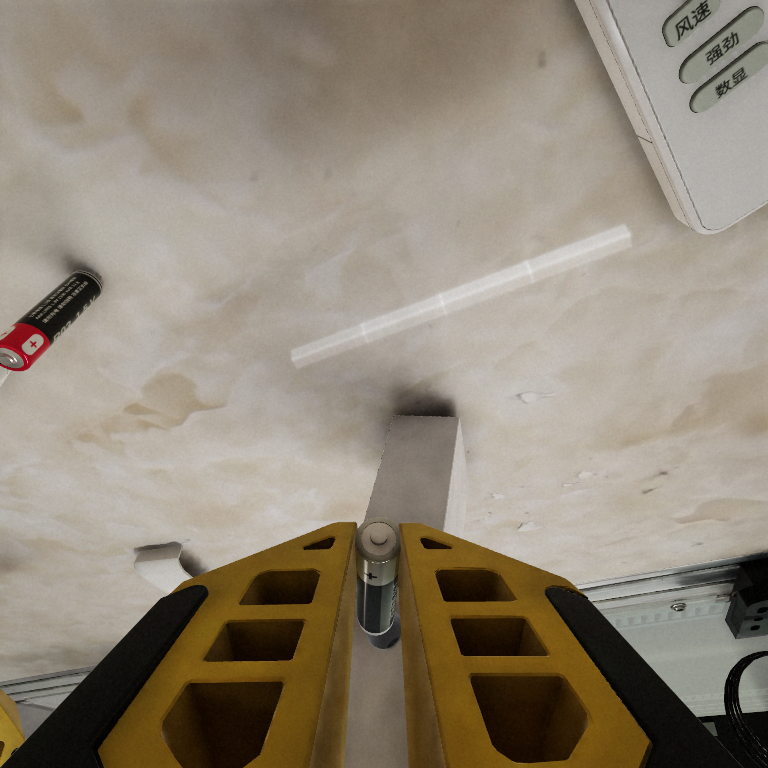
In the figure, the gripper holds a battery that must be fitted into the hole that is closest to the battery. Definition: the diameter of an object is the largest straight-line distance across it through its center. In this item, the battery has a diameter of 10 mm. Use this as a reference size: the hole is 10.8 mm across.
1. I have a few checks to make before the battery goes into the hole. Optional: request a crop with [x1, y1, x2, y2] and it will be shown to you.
[310, 550, 460, 700]
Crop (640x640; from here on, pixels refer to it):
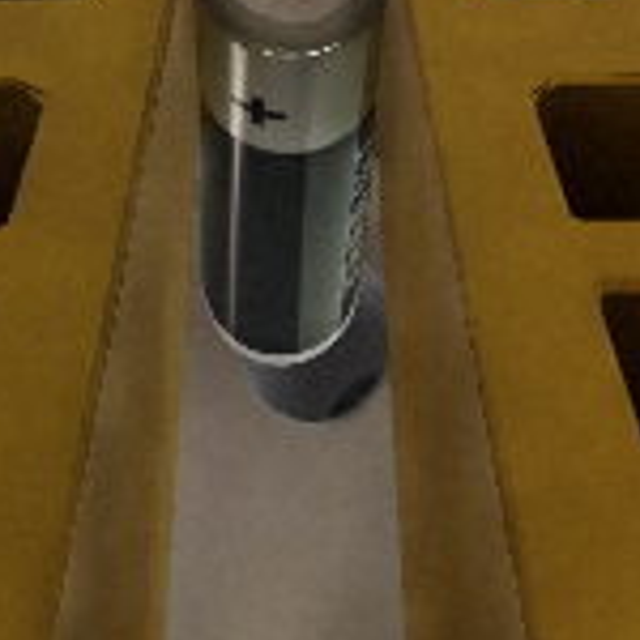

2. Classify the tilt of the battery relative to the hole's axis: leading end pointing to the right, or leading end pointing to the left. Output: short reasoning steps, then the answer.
Leading end at (280, 283)
30 mm back along its center line: (288, 70)
If it were straight, that would be at (152, 80)
The difference has a component of 132.1 px to the right
At about 18.43 px/mm, that's 132.1 / 18.43 = 7.2 mm
Its rear end leans asin(7.2 / 30) = 14° that way, so its leading end points to the left
Answer: left

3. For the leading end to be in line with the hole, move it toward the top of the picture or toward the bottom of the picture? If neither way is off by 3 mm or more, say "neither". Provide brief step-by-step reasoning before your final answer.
Leading end at (280, 283), hole at (317, 335)
Gap along the axis ≈ 16.2 mm
Pushed straight in, it lands at (332, 365)
Its miss has a component of 31.5 px toward the bottom of the picture
Scale that way ≈ 15.8 px/mm
Offset = 31.5 / 15.8 = 2.0 mm
Answer: neither

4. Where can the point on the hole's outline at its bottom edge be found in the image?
(317, 422)

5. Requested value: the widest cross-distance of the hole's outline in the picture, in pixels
170

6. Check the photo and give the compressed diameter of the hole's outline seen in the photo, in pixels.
146

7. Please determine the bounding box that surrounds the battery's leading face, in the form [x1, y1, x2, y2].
[202, 201, 358, 370]

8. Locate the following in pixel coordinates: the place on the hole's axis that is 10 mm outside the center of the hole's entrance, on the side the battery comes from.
(285, 285)

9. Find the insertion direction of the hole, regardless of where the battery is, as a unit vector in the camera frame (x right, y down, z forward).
[0.21, 0.72, 0.66]

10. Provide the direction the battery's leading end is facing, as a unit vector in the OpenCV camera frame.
[-0.03, 0.75, 0.67]

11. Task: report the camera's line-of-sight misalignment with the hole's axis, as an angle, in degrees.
21
